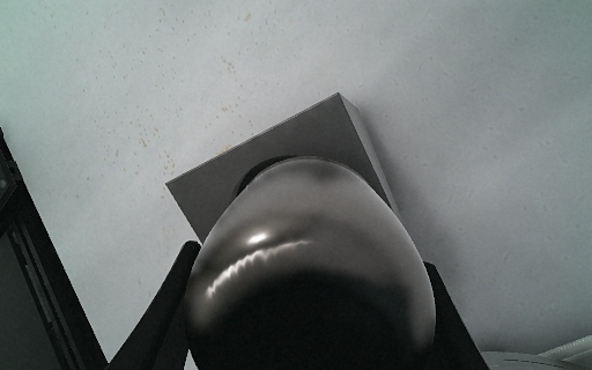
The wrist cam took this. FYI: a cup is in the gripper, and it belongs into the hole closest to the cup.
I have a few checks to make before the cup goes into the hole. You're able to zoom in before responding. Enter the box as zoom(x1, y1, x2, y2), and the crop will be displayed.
zoom(150, 20, 500, 370)
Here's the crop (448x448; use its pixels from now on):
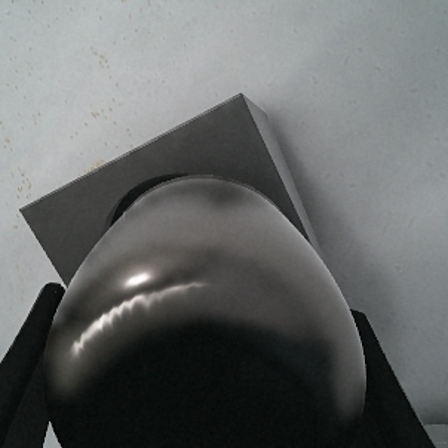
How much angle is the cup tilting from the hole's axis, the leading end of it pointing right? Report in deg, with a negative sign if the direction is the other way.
-6
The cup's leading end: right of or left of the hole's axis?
Right
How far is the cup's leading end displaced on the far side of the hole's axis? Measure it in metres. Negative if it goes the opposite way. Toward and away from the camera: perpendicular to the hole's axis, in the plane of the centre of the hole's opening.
-0.0082
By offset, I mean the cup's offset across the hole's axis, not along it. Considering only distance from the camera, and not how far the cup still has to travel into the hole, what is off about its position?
It is too close to the camera
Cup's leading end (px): (202, 267)
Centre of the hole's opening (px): (183, 259)
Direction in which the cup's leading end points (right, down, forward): [0.04, -0.30, 0.95]
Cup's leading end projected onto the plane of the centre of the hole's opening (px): (207, 248)
